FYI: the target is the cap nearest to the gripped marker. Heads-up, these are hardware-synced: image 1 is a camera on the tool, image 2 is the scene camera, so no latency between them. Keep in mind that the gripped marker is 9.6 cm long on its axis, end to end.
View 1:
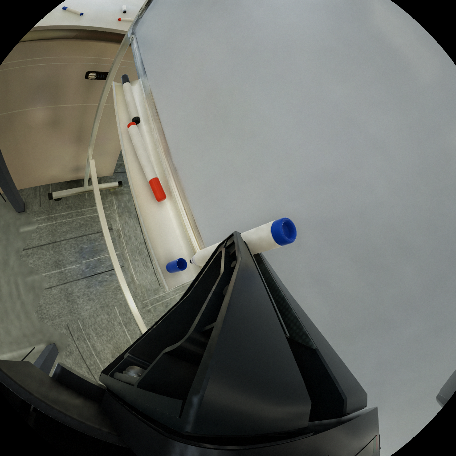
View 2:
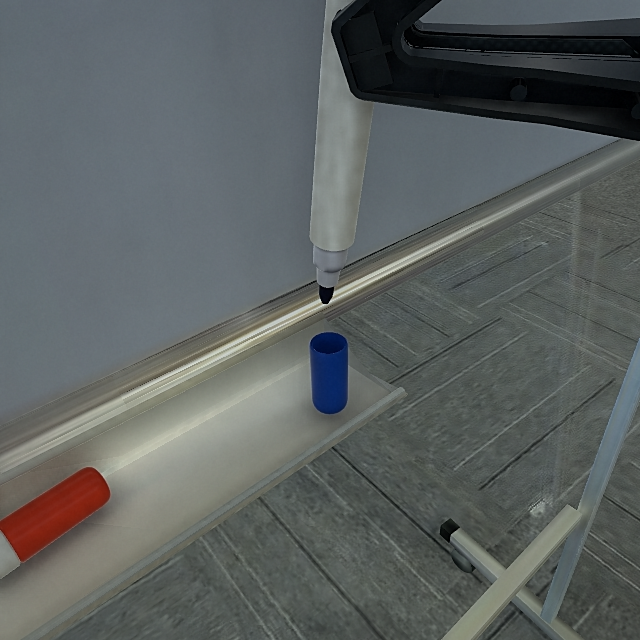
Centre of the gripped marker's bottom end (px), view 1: (190, 261)
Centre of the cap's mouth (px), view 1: (181, 264)
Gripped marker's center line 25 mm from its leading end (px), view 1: (204, 257)
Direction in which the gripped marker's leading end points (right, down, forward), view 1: [-0.54, 0.26, 0.80]
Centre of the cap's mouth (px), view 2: (328, 343)
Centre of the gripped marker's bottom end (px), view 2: (325, 303)
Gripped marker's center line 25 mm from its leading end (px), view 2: (333, 221)
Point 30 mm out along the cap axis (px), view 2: (328, 245)
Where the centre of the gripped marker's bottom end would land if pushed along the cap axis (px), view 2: (325, 339)
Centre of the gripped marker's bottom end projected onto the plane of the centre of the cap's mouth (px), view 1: (183, 263)
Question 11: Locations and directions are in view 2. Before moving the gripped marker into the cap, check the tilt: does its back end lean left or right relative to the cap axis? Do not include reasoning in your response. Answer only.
Right
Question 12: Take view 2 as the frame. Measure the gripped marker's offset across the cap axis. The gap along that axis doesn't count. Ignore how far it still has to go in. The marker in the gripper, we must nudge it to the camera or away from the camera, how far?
To the camera, 1.7 mm.
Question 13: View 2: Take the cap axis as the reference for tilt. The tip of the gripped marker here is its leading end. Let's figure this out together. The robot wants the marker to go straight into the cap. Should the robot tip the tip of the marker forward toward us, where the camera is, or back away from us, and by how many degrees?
Forward toward us, 6.1 degrees.
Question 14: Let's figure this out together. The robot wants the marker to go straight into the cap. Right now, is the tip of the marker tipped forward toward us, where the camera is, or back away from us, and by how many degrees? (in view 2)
Back away from us, 6.1 degrees.
